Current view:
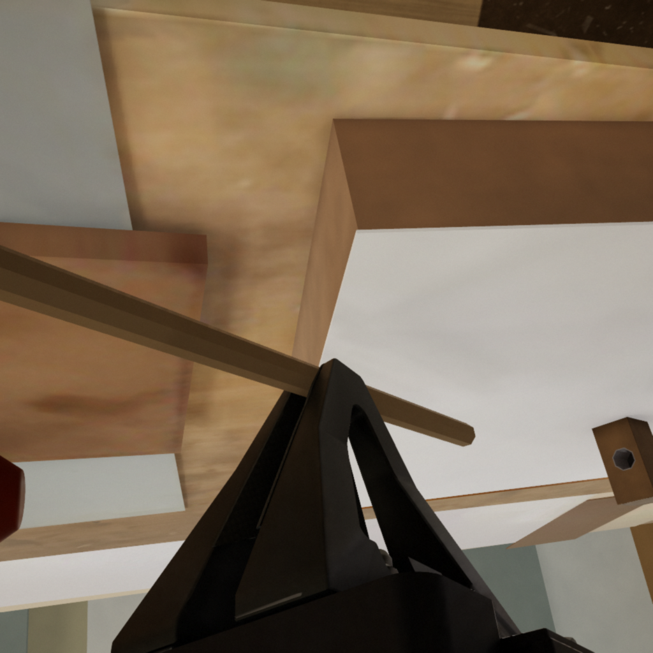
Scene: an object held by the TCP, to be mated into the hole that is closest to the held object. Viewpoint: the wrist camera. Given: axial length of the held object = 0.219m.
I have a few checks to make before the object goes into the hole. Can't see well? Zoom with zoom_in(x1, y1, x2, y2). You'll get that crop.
zoom_in(323, 250, 653, 580)
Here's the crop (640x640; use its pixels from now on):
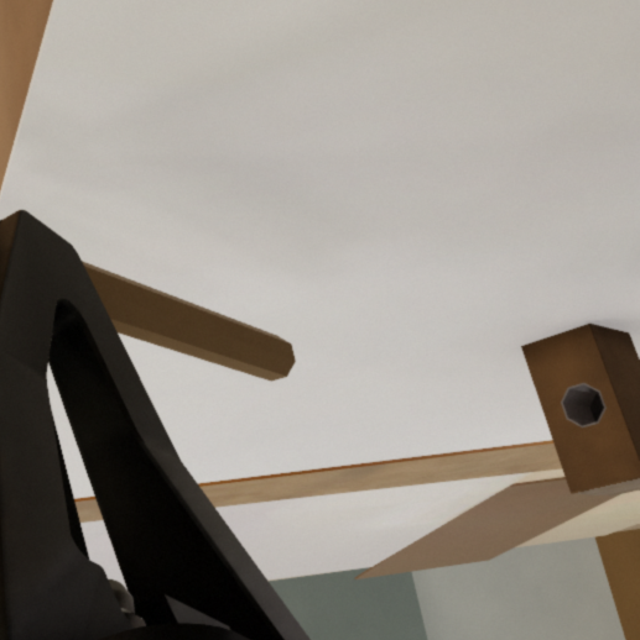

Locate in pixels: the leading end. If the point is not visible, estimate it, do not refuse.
[274, 358]

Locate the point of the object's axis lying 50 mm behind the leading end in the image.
[138, 311]

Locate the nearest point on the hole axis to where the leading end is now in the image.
[287, 359]

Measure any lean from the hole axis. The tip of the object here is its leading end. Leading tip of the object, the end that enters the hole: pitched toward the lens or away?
Away

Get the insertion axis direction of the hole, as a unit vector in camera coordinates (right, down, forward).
[0.78, 0.21, 0.60]

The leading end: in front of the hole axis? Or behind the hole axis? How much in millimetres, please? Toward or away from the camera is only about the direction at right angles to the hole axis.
behind, 3.2 mm

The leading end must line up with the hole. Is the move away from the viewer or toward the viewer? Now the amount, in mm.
toward, 3.2 mm

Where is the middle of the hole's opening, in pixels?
[583, 405]

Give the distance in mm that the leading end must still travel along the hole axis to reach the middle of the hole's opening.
125.3 mm

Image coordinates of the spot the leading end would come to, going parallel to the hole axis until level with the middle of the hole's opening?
[570, 403]

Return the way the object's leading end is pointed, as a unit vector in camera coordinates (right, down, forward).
[0.63, 0.30, 0.72]

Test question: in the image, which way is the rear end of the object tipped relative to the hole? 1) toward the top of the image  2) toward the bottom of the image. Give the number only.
1

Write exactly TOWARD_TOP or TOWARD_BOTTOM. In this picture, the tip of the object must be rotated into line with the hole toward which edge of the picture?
TOWARD_TOP
